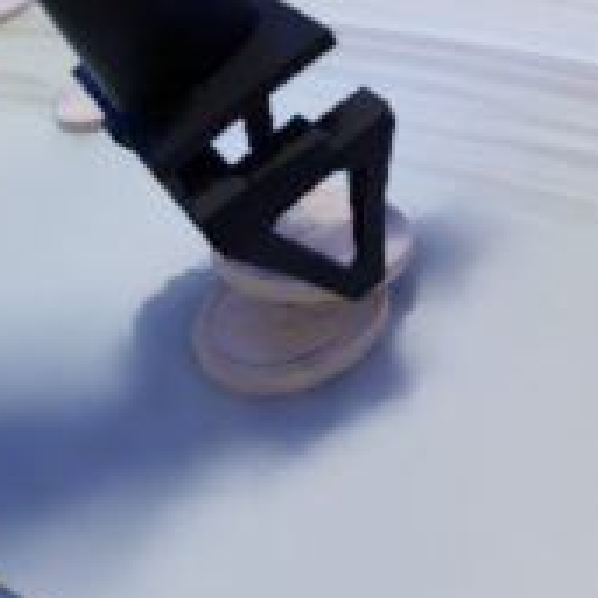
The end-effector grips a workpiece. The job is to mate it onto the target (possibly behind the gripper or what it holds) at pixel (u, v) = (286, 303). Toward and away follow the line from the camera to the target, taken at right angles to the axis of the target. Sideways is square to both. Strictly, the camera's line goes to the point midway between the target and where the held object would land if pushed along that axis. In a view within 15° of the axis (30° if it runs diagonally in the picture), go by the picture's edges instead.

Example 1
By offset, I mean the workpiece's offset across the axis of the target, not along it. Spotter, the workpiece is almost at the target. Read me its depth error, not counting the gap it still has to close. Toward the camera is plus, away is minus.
-12.6 mm
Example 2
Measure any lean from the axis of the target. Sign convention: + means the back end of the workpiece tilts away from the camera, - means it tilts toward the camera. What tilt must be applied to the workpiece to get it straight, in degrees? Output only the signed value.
-6
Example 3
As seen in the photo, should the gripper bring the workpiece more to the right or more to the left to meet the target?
It should bring it more to the left.
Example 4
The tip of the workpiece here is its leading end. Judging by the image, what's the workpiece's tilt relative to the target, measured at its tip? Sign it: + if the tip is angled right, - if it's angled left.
-14°
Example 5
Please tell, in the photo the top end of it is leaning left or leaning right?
right
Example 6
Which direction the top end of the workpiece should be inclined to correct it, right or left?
It should be inclined to the left.
